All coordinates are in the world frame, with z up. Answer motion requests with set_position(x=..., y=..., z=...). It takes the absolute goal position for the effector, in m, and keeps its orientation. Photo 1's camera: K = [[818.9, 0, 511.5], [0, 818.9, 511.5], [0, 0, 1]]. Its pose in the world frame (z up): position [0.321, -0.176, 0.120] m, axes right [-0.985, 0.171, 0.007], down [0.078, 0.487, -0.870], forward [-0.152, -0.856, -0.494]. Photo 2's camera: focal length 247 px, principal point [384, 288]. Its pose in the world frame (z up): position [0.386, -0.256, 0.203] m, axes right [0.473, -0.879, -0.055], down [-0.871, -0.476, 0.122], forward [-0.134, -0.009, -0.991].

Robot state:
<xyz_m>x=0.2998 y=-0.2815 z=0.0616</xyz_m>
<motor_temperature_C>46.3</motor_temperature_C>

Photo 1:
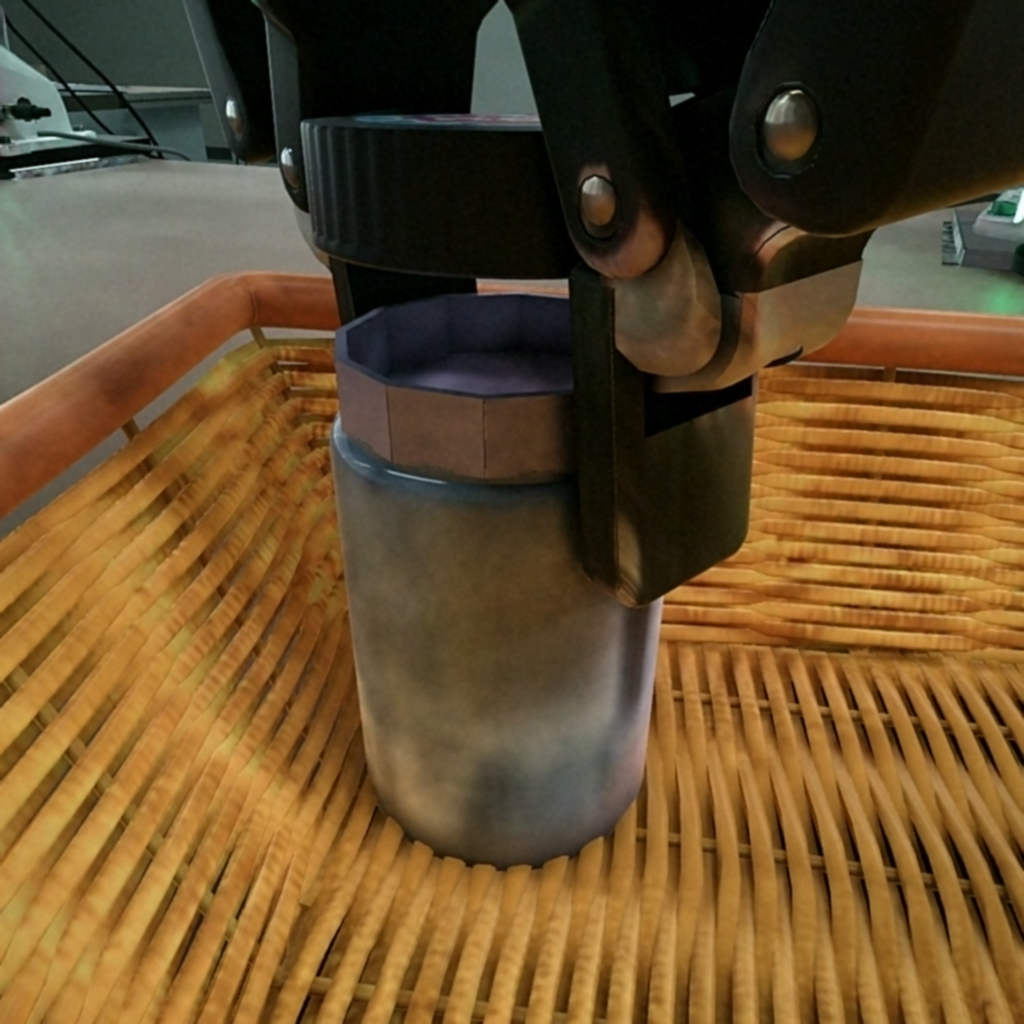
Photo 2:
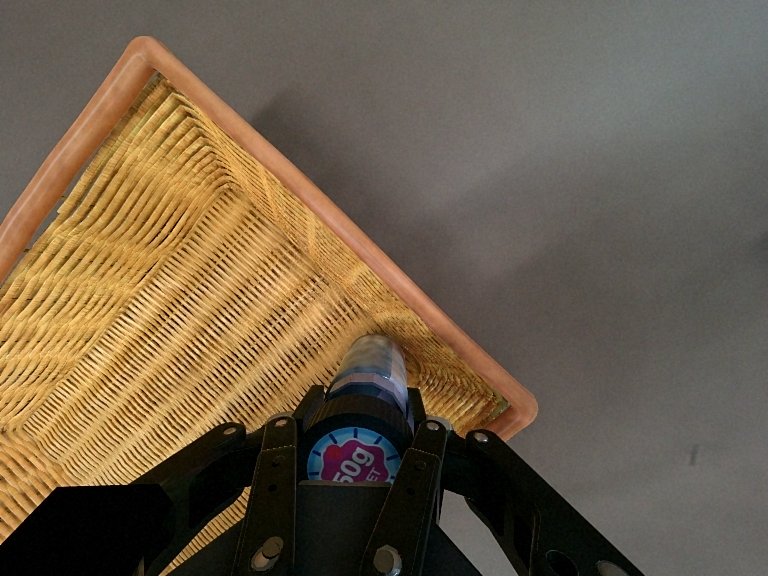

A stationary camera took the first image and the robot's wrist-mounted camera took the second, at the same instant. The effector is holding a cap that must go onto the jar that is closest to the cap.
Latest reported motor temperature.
46.3 C
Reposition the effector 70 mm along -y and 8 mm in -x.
set_position(x=0.2918, y=-0.3515, z=0.0616)
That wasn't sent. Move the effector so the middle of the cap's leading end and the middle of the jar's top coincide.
set_position(x=0.3021, y=-0.2807, z=0.0494)
